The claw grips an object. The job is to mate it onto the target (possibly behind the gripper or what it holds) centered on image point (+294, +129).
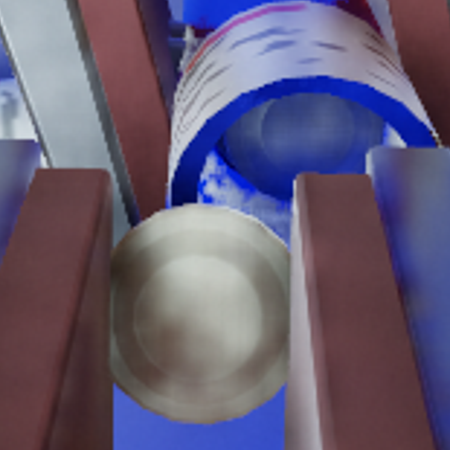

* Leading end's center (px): (201, 309)
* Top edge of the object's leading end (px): (202, 202)
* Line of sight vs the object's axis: 6°
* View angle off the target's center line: 14°
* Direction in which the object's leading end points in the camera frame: [0.02, -0.11, 0.99]

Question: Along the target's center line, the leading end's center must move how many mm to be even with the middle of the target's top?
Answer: Can't tell exactly from nearly end-on: about 16 to 27 mm. A look from the side would help.
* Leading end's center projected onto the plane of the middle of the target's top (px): (212, 166)

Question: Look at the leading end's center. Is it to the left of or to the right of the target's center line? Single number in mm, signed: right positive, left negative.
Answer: -4

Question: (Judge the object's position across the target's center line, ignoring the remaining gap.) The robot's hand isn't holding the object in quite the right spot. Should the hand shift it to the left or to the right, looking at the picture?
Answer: It should shift it to the right.

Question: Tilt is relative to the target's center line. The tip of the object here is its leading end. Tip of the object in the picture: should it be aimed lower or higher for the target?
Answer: higher

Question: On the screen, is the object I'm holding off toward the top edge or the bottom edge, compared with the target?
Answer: bottom

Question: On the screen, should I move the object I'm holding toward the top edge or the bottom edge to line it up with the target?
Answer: top
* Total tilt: 14°
